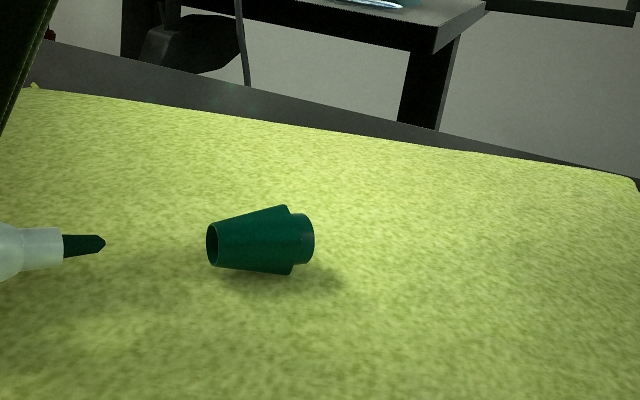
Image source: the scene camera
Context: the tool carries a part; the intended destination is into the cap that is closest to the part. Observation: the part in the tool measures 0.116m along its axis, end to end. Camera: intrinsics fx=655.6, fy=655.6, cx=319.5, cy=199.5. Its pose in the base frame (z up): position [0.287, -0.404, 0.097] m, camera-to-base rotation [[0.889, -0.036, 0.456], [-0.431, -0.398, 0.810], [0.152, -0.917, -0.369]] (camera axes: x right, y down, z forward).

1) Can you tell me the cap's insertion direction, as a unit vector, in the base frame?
[1.00, 0.00, 0.00]
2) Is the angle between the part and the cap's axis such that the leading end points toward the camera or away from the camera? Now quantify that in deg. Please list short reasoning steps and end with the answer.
If it were straight, the part would be seen about 81° from end-on
It's seen about 70° from end-on
Its tail end leans 81 - 70 = 11° toward the camera, so its leading end points away from the camera
Final answer: away, 11°
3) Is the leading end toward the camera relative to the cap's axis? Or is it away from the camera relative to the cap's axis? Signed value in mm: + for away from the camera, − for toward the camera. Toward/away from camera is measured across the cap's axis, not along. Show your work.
Leading end at [104, 243], cap at [212, 244]
Gap along the axis ≈ 28.5 mm
Pushed straight in, it lands at [209, 236]
Its miss has a component of 1.8 px away from the camera
Scale that way ≈ 1.09 px/mm
Offset = 1.8 / 1.09 = 1.7 mm
Final answer: 1.7
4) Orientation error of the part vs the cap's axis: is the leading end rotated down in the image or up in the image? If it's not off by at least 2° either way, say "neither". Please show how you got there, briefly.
Leading end at [104, 243]
20 mm back along its center line: [23, 249]
If it were straight, that would be at [20, 248]
The difference has a component of 1.3 px down in the image
At about 4.08 px/mm, that's 1.3 / 4.08 = 0.3 mm
Its tail end leans asin(0.3 / 20) = 1° that way, so its leading end points up in the image
Final answer: neither
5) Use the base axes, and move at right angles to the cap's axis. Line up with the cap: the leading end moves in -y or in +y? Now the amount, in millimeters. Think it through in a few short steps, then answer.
Move down in the image ≈ 2.4 mm, along [0.00, -0.47, -0.88]
Move away from the camera ≈ -1.7 mm, along [0.00, 0.88, -0.47]
y: 2.4 × -0.47 + -1.7 × 0.88 = -2.6 mm
Final answer: -y, 2.6 mm
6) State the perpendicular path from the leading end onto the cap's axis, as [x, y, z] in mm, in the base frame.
[0.0, -2.6, -1.4]
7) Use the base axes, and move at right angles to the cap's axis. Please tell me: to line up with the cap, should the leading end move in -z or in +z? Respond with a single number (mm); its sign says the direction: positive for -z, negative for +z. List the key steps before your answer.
Move down in the image ≈ 2.4 mm, along [0.00, -0.47, -0.88]
Move away from the camera ≈ -1.7 mm, along [0.00, 0.88, -0.47]
z: 2.4 × -0.88 + -1.7 × -0.47 = -1.3 mm
Final answer: 1.3
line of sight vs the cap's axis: 72°
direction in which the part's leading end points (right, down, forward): [0.78, -0.04, 0.62]
